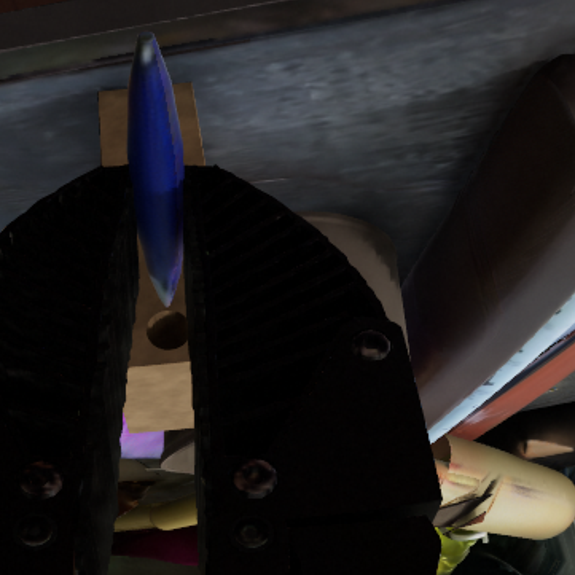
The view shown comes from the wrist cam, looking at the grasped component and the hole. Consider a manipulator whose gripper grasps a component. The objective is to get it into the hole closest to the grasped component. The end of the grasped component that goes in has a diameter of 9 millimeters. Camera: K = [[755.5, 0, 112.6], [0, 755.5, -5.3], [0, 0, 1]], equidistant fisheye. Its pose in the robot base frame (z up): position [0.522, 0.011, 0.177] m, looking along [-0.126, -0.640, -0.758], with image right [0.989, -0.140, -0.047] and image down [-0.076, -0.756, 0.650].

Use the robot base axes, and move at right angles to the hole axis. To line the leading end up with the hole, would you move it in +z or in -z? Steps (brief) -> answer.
Move right ≈ -0.1 mm, along [1.00, -0.05, -0.08]
Move away from the camera ≈ -3.6 mm, along [-0.08, 0.00, -1.00]
z: -0.1 × -0.08 + -3.6 × -1.0 = 3.6 mm
Answer: +z
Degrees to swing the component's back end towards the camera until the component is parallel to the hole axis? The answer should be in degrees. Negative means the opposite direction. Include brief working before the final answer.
If it were straight, the component would be seen about 26° from end-on
It's seen about 25° from end-on
Its back end leans 26 - 25 = 1° towards the camera, so its leading end points away from the camera
Answer: -1
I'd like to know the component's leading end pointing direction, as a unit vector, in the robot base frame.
[-0.05, -1.00, -0.02]
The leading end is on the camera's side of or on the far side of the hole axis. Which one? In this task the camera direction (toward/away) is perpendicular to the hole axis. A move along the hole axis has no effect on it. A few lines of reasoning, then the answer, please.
Leading end at [167, 304], hole at [168, 330]
Gap along the axis ≈ 6.4 mm
Pushed straight in, it lands at [168, 316]
Its miss has a component of 13.8 px away from the camera
Scale that way ≈ 3.8 px/mm
Offset = 13.8 / 3.8 = 3.6 mm
Answer: Far side
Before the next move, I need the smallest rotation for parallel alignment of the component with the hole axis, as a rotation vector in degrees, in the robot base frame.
[-1, 0, 0]
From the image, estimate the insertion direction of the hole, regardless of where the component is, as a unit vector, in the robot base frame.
[-0.05, -1.00, 0.00]
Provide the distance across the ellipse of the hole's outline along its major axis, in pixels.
45 px
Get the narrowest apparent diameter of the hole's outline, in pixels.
39 px
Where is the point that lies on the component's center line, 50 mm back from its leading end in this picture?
[158, 183]
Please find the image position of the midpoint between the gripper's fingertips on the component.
[160, 223]
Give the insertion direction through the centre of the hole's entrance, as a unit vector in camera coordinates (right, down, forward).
[0.09, 0.76, 0.64]
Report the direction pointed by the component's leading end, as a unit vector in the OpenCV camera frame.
[0.09, 0.75, 0.66]
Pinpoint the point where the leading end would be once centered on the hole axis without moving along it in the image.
[167, 318]
